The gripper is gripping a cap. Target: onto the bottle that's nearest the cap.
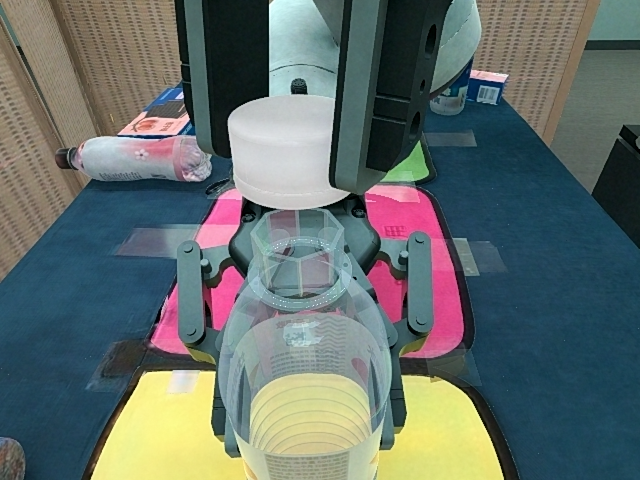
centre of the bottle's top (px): [297, 230]
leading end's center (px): [296, 177]
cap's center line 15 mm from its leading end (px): [294, 121]
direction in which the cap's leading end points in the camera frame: [0.00, 0.80, 0.59]
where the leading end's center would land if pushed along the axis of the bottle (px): [299, 227]

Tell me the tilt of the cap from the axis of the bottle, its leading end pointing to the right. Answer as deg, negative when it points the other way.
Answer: -1.3

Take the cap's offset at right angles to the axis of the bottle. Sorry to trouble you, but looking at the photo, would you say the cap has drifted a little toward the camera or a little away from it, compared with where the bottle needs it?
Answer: away

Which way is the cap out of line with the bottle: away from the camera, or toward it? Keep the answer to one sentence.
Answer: It is out of line away from the camera.

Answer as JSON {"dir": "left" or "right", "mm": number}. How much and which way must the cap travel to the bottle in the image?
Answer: {"dir": "left", "mm": 0.7}

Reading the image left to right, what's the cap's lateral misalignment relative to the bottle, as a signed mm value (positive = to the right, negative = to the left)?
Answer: +0.7 mm

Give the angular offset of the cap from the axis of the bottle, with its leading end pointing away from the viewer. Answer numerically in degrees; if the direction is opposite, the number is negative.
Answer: -2.2

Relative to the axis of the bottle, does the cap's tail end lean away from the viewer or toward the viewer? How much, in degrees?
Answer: away, 2.2 degrees
